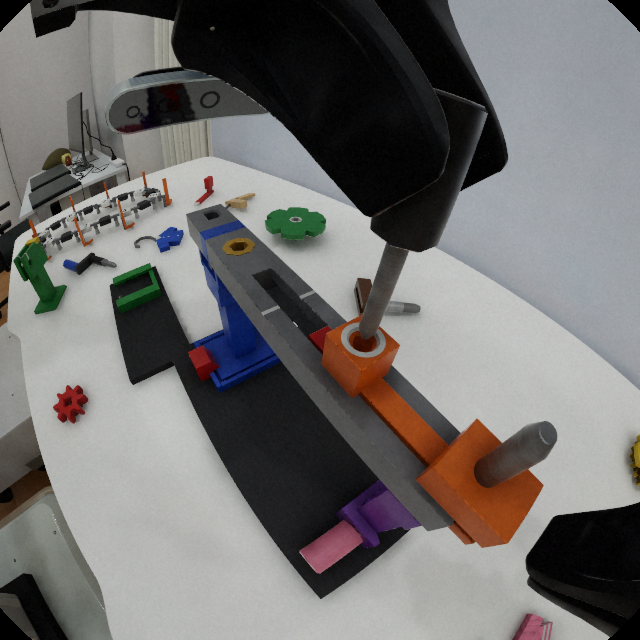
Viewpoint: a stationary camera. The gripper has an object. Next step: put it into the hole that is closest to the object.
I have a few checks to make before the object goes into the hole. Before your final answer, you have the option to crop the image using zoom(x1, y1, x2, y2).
zoom(310, 250, 440, 380)
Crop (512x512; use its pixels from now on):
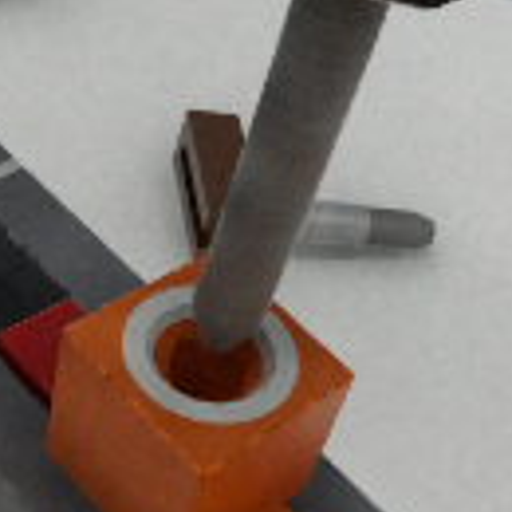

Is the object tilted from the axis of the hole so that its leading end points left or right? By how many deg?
3° left

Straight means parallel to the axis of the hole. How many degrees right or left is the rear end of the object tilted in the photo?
3° right.

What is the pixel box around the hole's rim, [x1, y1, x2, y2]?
[151, 306, 269, 399]

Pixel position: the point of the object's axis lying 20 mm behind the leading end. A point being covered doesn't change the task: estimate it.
(279, 171)

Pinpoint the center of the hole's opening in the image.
(211, 351)

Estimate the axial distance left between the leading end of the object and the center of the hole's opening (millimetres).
1

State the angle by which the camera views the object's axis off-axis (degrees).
41

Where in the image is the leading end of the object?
(213, 345)

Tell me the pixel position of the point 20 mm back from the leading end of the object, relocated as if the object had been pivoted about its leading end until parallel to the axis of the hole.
(265, 160)

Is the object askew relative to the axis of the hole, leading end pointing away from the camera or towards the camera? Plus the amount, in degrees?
2° away

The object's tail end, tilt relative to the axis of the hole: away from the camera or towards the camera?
Towards

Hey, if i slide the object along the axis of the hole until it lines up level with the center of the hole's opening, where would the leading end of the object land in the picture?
(212, 350)
